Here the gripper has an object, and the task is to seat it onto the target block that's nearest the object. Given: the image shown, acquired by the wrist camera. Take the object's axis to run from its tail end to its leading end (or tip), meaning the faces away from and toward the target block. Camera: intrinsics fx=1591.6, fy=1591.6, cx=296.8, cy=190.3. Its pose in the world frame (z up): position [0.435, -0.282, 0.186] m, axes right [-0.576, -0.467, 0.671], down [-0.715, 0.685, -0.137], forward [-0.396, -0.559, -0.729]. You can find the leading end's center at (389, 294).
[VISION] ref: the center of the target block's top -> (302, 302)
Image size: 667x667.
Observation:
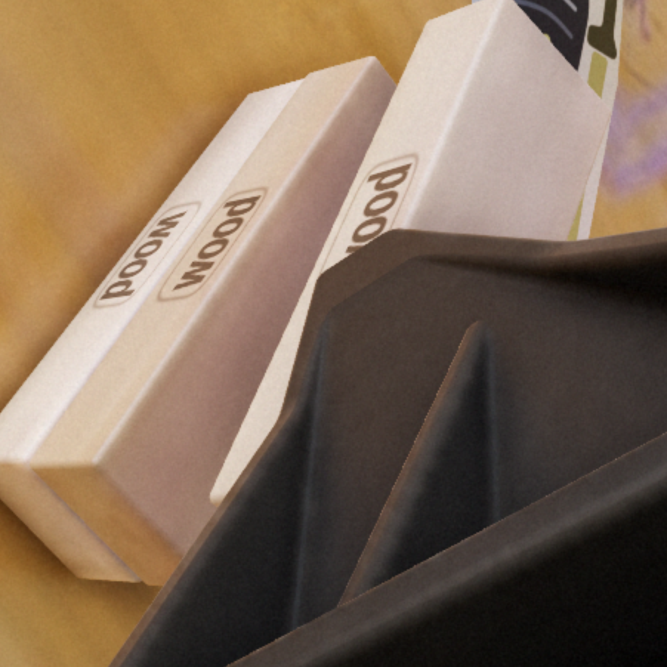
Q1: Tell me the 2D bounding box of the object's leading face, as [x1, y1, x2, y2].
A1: [203, 19, 533, 614]
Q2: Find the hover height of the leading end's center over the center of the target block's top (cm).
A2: 1.62
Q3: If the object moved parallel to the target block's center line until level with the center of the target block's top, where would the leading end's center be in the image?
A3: (302, 305)
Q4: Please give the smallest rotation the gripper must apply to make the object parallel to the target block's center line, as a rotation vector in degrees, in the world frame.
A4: [-2, -3, 0]
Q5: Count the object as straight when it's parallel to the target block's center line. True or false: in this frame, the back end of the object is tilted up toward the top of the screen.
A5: True
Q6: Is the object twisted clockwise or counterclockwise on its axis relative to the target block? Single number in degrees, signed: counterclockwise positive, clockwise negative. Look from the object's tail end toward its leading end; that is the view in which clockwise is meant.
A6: 7
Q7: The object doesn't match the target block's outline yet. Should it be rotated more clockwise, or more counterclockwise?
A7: It should be rotated more clockwise.
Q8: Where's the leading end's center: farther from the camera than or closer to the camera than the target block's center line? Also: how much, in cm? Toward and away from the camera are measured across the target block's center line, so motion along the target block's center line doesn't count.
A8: 0.01 cm closer
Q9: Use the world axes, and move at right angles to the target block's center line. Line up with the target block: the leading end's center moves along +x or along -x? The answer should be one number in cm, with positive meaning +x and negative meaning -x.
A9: 0.03
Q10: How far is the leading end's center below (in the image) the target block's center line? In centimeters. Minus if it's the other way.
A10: 0.04
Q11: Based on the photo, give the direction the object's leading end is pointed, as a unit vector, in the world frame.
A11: [-0.05, 0.04, -1.00]
